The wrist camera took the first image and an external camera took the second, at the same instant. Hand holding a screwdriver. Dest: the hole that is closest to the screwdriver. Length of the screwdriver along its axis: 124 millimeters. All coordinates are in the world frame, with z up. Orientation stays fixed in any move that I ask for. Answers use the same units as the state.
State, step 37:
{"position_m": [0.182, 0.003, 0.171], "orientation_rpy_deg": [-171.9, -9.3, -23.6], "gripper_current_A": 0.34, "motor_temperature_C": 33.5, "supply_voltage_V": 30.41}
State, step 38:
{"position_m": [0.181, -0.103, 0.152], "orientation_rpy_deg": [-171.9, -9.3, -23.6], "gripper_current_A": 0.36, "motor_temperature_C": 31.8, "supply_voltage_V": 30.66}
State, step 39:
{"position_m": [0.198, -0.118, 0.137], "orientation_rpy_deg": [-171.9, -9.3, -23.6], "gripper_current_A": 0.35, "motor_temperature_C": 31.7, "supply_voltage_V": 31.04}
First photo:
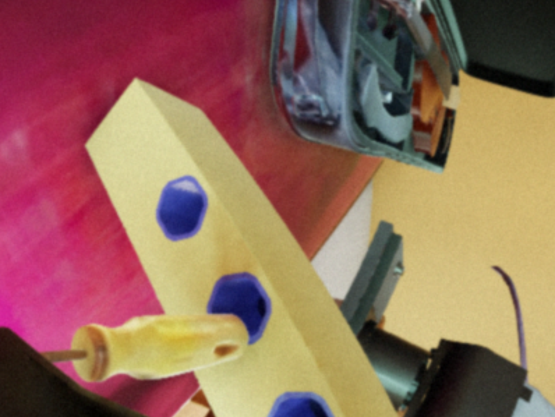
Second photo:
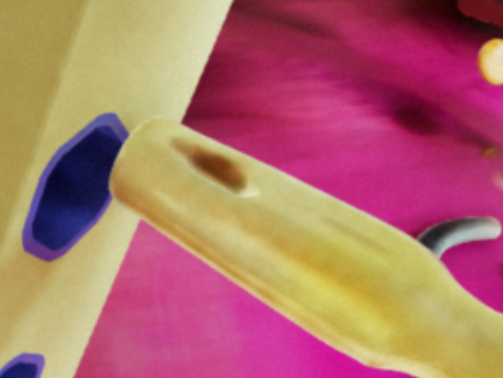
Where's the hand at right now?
[0.198, -0.118, 0.137]

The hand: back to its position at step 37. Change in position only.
[-0.016, 0.121, 0.034]

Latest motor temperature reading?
31.7 C
